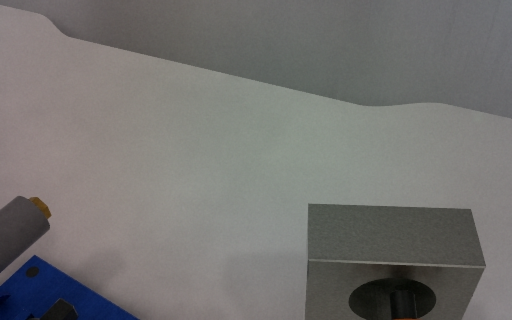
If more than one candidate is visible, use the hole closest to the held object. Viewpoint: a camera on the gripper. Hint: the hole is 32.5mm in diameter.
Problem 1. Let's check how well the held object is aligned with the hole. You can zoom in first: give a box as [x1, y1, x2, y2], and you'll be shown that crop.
[300, 140, 480, 320]
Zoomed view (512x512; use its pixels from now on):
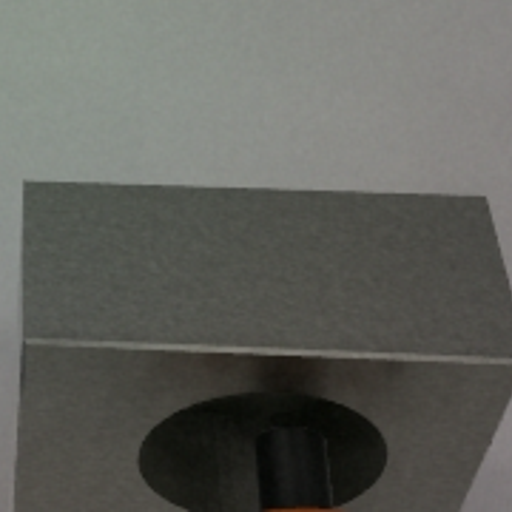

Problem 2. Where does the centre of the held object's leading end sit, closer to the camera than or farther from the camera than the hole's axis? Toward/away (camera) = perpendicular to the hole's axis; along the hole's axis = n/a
closer

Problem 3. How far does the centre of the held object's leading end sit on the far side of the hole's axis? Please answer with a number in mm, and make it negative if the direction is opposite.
-8

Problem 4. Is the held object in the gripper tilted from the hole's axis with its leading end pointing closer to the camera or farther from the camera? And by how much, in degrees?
closer, 12°

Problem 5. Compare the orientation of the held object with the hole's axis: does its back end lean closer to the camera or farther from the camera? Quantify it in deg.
farther, 12°

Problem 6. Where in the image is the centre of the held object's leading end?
(288, 437)

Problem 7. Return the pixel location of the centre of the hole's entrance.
(261, 460)

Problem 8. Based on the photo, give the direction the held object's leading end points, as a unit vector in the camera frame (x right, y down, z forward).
[0.05, -0.83, 0.55]

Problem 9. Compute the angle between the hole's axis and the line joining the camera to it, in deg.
59°

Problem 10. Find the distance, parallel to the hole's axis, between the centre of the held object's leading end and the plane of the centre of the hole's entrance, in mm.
1 mm

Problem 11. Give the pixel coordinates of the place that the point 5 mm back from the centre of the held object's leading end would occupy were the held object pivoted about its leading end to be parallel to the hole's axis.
(293, 471)

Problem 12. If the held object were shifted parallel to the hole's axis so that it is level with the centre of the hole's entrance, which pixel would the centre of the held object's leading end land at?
(287, 427)

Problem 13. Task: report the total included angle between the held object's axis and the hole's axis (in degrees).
12°
